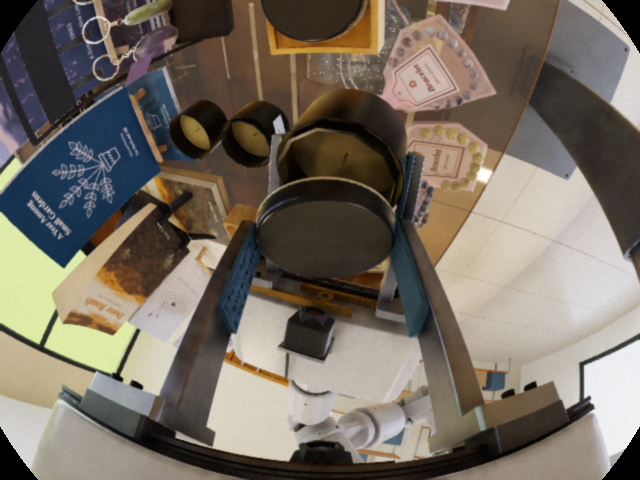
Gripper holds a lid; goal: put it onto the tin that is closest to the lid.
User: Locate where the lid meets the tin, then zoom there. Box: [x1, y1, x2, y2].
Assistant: [200, 70, 480, 350]
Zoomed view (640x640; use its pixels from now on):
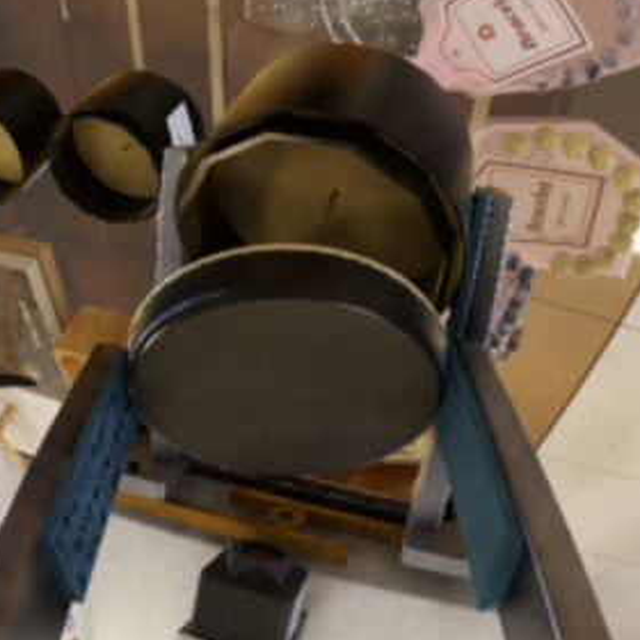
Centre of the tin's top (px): (306, 261)
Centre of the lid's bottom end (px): (287, 364)
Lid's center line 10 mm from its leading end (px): (286, 403)
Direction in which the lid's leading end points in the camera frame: [0.03, -0.81, 0.58]
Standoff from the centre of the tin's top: 13.9 mm
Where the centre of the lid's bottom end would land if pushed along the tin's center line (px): (304, 319)
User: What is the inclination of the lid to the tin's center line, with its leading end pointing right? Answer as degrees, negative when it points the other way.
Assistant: -15
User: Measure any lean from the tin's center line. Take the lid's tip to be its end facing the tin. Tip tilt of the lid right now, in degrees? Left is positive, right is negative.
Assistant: +15°
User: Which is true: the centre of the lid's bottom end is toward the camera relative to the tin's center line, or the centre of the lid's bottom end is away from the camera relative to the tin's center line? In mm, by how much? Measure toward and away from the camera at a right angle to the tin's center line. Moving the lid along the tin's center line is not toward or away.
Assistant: Away, 16.9 mm
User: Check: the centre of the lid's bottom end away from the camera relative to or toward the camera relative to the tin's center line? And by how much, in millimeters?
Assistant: Away, 16.9 mm
